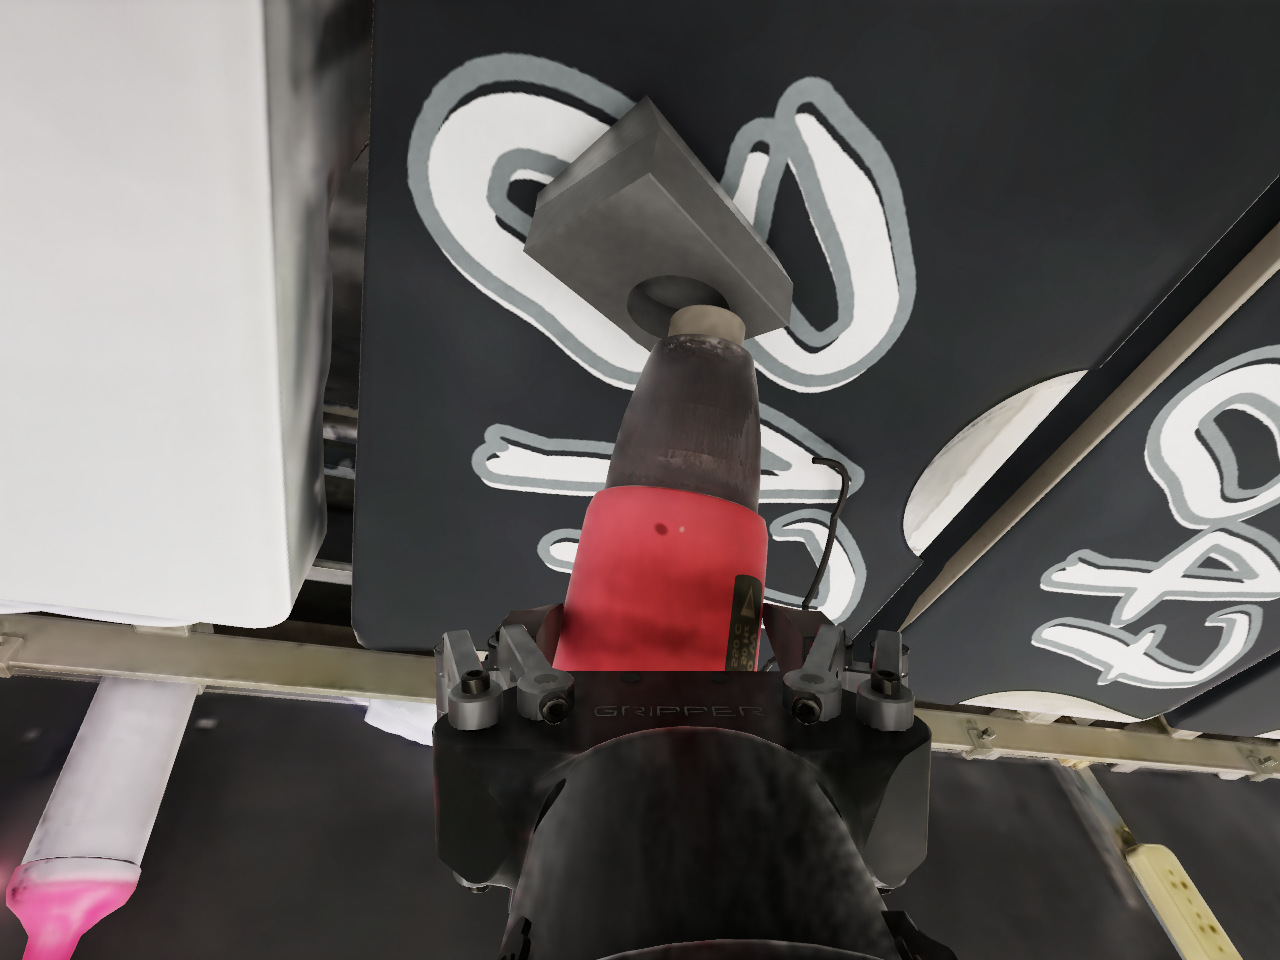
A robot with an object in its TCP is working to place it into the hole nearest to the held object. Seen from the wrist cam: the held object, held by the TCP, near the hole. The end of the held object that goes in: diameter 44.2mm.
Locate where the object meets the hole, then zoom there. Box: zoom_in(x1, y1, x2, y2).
zoom_in(400, 210, 910, 720)
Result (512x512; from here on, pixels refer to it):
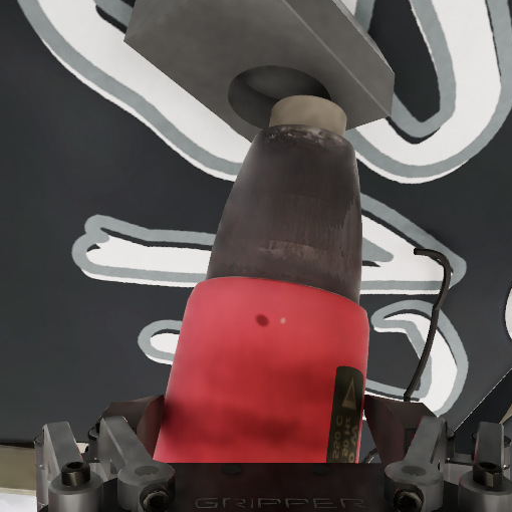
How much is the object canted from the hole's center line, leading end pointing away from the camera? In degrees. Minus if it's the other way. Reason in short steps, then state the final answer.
If it were straight, the object would be seen about 54° from end-on
It's seen about 61° from end-on
Its rear end leans 61 - 54 = 7° farther from the camera, so its leading end points closer to the camera
Final answer: -7
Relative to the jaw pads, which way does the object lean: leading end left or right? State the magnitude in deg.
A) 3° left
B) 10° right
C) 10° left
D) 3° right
B
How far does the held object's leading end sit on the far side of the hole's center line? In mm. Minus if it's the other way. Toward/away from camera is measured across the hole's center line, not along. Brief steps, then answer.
Leading end at (309, 114), hole at (279, 101)
Gap along the axis ≈ 10.1 mm
Pushed straight in, it lands at (312, 95)
Its miss has a component of 11.5 px closer to the camera
Scale that way ≈ 1.45 px/mm
Offset = 11.5 / 1.45 = 7.9 mm
Final answer: -7.9
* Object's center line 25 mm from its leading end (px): (300, 168)
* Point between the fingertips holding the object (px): (263, 396)
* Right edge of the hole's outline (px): (331, 109)
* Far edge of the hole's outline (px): (275, 132)
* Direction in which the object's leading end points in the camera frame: [0.17, -0.96, 0.24]
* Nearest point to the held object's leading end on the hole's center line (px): (275, 120)
